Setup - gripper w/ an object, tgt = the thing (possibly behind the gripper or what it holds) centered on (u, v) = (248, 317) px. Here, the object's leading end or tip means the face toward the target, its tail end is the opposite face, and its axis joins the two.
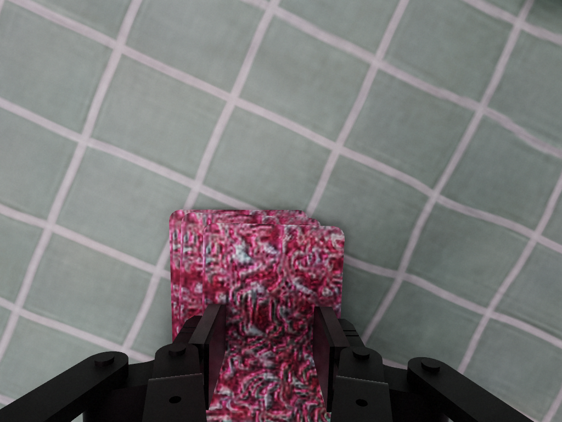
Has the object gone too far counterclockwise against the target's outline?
Yes
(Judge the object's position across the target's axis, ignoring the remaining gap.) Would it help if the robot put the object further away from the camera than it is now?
No
